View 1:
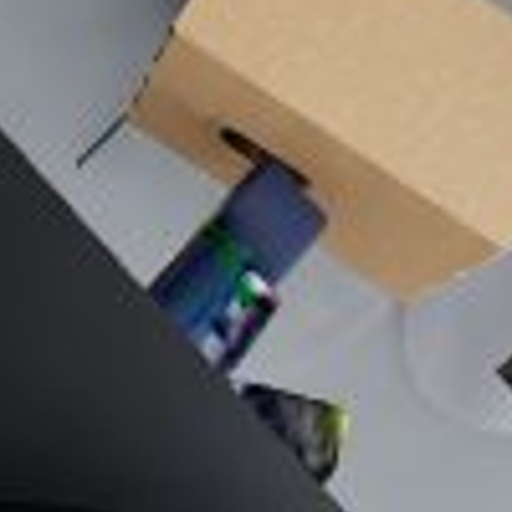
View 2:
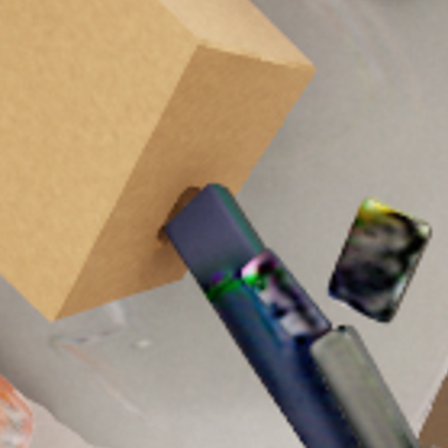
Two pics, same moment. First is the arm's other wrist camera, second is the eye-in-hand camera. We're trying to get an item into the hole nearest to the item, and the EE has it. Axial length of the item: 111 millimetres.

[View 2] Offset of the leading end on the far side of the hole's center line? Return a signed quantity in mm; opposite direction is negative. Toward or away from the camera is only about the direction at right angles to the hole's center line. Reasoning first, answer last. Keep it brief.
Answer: View 2: leading end at (192, 204), hole at (176, 217)
View 1: leading end at (295, 190), hole at (266, 160)
Let g be the gap along the axis, d the offset away from view 2's camera, and s the offset downward in view 2
s ≈ -3.9 mm
In view 2 it looks 0.3 mm out along the axis: 0.93 g + 0.38 d + 0.01 s = 0.3
In view 1 it looks 6.1 mm across the axis (right is positive): -0.55 d - 0.84 s = 6.1
Solving: g = 2.5 mm, d = -5.1 mm
Answer: -5.1
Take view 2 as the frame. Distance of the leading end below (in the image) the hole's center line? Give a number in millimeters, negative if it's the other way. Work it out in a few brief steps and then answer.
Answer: Leading end at (192, 204), hole at (176, 217)
Gap along the axis ≈ 2.5 mm
Pushed straight in, it lands at (182, 194)
Its miss has a component of 21.3 px up in the image
Scale that way ≈ 5.4 px/mm
Offset = 21.3 / 5.4 = 3.9 mm
Answer: -3.9
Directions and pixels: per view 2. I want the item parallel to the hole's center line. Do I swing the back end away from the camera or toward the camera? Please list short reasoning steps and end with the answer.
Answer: If it were straight, the item would be seen about 68° from end-on
It's seen about 65° from end-on
Its back end leans 68 - 65 = 3° toward the camera, so its leading end points away from the camera
Answer: Away
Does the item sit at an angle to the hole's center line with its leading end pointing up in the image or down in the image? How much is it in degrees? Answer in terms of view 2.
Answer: Up, 13°
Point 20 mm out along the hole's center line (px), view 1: (198, 269)
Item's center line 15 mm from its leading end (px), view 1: (236, 257)
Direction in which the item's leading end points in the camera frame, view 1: [0.59, -0.66, 0.47]
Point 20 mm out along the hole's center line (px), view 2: (252, 292)
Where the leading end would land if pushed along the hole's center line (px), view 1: (303, 177)
